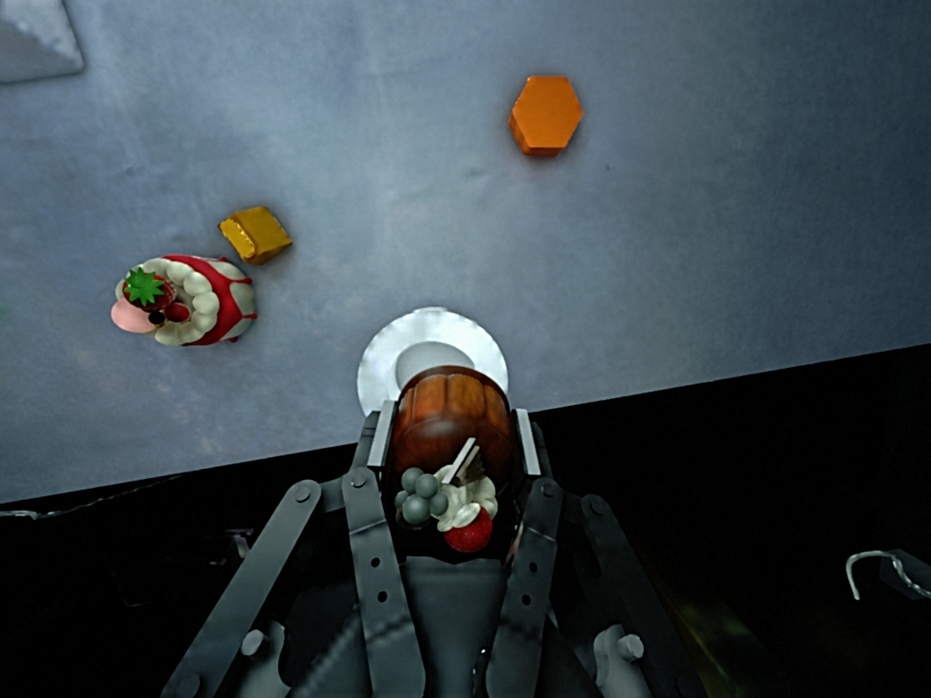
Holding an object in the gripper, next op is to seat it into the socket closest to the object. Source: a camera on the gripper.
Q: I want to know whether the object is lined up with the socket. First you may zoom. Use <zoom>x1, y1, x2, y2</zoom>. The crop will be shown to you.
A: <zoom>250, 300, 570, 620</zoom>
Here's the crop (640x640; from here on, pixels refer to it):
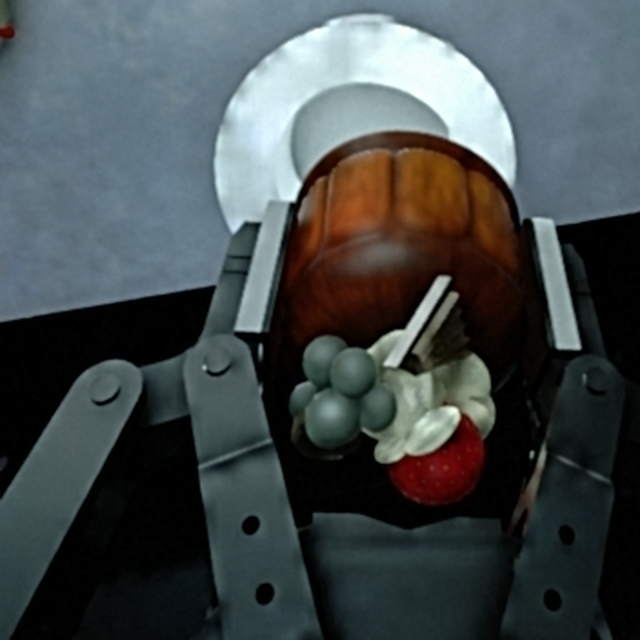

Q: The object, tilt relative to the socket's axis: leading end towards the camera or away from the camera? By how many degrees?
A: Towards, 12.2°

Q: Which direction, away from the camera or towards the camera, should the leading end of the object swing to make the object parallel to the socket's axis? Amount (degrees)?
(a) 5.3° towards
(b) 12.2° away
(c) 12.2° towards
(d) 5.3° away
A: b
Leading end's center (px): (405, 229)
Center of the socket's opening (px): (367, 172)
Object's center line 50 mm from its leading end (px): (399, 367)
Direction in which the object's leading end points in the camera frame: [-0.01, -0.38, 0.92]
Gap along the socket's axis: 0.051 m
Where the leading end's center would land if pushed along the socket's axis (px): (401, 174)
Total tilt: 12.4°
